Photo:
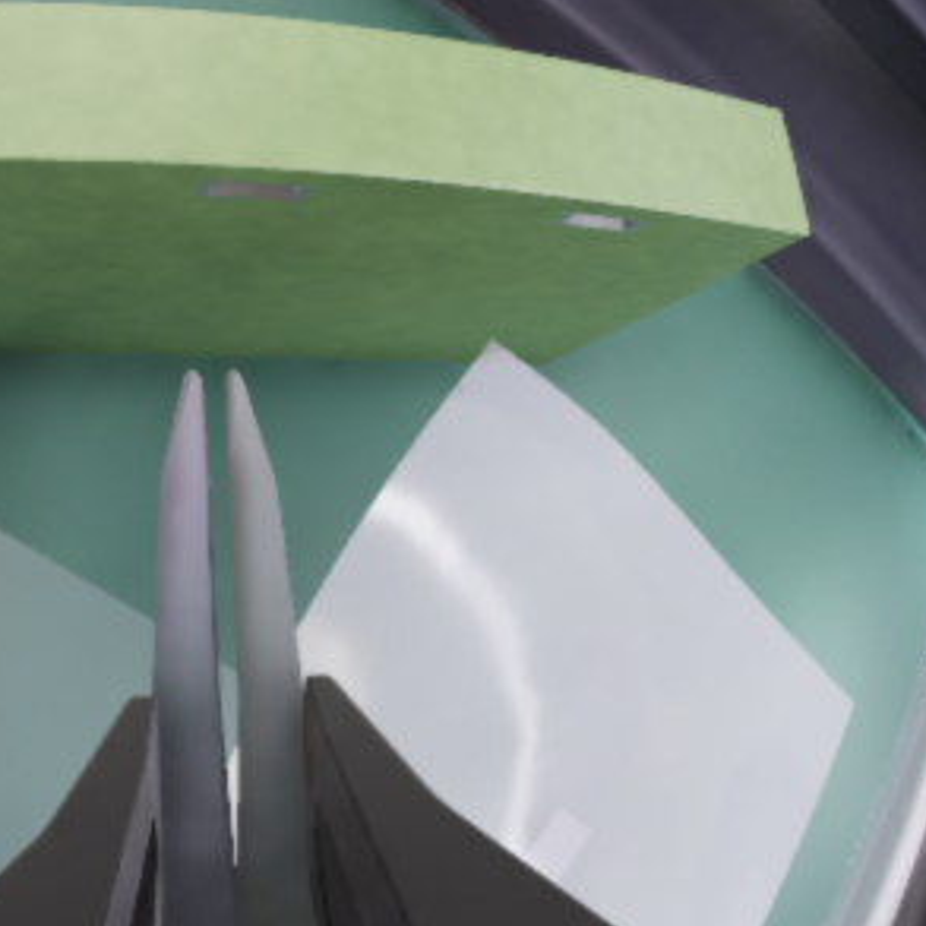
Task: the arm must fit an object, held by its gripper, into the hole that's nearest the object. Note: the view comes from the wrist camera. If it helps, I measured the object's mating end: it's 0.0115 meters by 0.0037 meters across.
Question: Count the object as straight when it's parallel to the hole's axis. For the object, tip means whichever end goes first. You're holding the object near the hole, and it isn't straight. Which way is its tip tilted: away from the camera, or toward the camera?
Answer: away
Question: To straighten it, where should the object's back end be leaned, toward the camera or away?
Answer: It should be leaned away from the camera.
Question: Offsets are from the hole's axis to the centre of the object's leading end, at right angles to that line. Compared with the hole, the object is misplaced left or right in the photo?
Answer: Left
